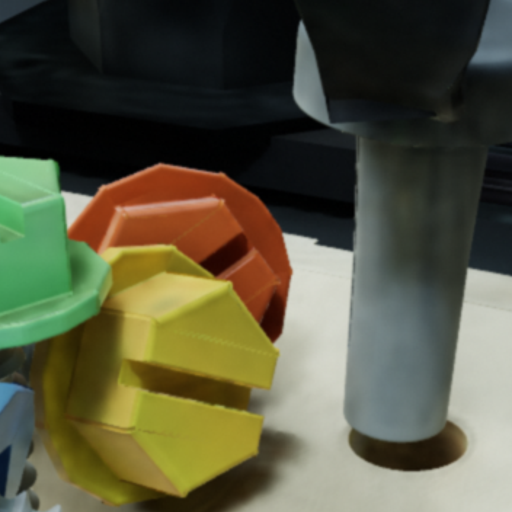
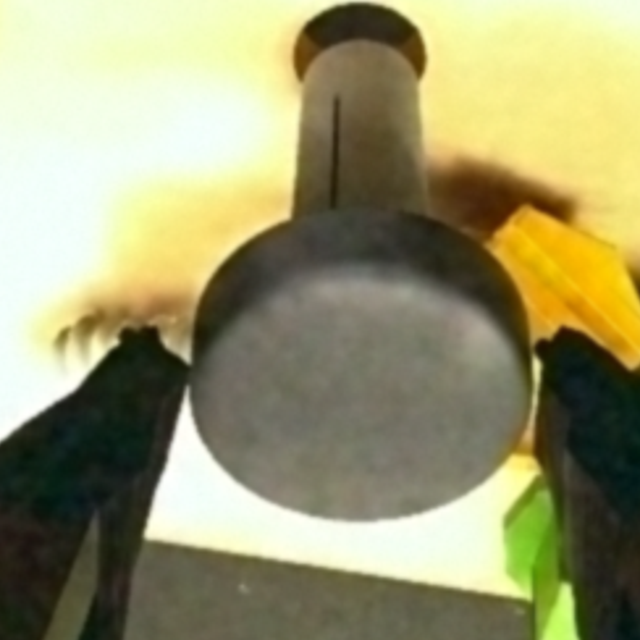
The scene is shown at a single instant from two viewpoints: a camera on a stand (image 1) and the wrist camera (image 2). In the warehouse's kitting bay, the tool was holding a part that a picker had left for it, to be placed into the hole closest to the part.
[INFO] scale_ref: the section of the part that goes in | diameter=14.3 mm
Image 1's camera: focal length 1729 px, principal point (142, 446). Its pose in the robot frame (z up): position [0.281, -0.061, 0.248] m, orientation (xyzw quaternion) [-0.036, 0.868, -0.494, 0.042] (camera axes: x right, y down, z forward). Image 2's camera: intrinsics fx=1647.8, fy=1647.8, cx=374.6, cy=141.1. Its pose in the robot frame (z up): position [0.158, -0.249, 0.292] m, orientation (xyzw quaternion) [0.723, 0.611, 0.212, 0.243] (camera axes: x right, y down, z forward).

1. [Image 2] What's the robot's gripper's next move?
Swing the part's rear end 3° further from the camera, pivoting on its leading end. Move the part 2 mm nearer to the camera. Then push it straight in.
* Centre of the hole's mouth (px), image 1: (407, 440)
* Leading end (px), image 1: (394, 417)
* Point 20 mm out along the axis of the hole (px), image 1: (413, 308)
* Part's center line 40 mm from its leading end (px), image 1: (422, 139)
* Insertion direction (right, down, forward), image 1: [0.04, 0.86, 0.51]
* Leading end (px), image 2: (360, 88)
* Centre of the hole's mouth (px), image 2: (359, 58)
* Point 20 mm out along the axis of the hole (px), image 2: (360, 161)
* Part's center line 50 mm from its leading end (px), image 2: (361, 372)
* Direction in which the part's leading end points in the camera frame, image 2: [-0.01, -0.57, 0.82]
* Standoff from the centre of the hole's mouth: 3 mm
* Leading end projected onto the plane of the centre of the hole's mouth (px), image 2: (360, 72)
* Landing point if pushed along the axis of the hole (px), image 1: (393, 439)
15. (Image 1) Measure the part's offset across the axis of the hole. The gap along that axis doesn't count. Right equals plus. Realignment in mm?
2 mm
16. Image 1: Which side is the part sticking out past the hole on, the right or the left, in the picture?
left
